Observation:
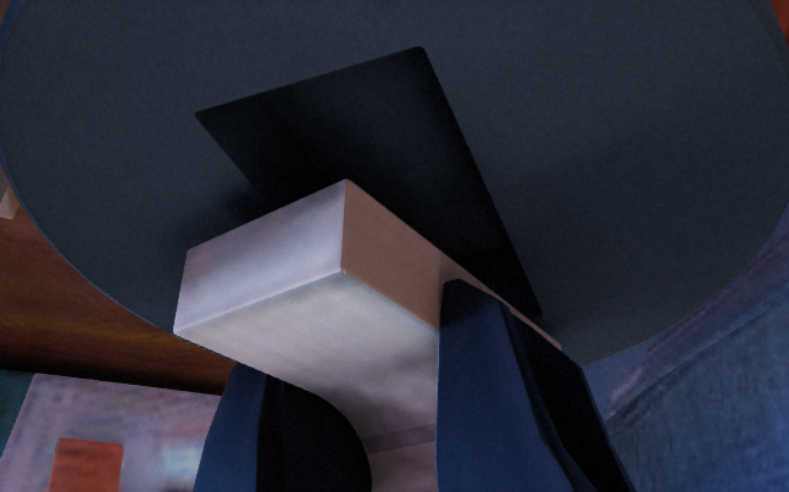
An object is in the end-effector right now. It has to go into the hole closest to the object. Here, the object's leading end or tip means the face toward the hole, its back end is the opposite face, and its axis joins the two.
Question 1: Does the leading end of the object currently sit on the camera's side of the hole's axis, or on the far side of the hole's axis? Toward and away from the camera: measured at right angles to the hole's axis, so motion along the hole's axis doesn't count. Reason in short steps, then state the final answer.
Leading end at (396, 301), hole at (398, 232)
Gap along the axis ≈ 4.8 mm
Pushed straight in, it lands at (398, 277)
Its miss has a component of 44.9 px away from the camera
Scale that way ≈ 3.75 px/mm
Offset = 44.9 / 3.75 = 12.0 mm
=> far side
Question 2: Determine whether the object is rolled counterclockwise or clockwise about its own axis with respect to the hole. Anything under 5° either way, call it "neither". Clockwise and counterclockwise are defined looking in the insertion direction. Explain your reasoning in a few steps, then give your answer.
Across its leading end, its midline runs from (327, 324) to (476, 275)
Matched to the hole, that would run from (314, 315) to (485, 285)
So it's rolled about 14° counterclockwise
=> counterclockwise
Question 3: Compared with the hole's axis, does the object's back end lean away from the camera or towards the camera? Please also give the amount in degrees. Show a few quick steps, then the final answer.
If it were straight, the object would be seen about 58° from end-on
It's seen about 63° from end-on
Its back end leans 63 - 58 = 5° away from the camera, so its leading end points towards the camera
=> away, 5°
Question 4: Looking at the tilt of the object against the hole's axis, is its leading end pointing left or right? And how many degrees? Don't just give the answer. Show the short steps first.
Leading end at (396, 301)
20 mm back along its center line: (394, 421)
If it were straight, that would be at (390, 417)
The difference has a component of 4.1 px right
At about 6.83 px/mm, that's 4.1 / 6.83 = 0.6 mm
Its back end leans asin(0.6 / 20) = 2° that way, so its leading end points left
=> left, 2°
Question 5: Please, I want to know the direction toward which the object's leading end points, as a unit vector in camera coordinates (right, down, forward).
[0.00, -0.88, 0.47]
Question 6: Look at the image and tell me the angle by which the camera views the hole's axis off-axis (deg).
52°
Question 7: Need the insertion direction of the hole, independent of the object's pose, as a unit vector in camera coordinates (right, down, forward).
[0.02, -0.84, 0.55]
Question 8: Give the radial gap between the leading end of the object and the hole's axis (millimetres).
12.0 mm
